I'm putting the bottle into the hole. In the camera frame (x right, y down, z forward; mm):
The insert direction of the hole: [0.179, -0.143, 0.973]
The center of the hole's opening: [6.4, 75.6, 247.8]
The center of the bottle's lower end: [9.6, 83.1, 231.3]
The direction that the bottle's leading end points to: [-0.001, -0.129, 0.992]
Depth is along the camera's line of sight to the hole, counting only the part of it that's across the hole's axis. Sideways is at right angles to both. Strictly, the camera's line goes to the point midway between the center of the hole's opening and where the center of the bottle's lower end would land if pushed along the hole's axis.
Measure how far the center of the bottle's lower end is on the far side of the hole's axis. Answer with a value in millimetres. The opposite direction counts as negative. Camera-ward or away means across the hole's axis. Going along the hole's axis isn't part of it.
+3.0

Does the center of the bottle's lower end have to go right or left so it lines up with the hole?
left

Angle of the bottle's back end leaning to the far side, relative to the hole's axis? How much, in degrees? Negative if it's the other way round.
-3.8

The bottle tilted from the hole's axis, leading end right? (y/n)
no
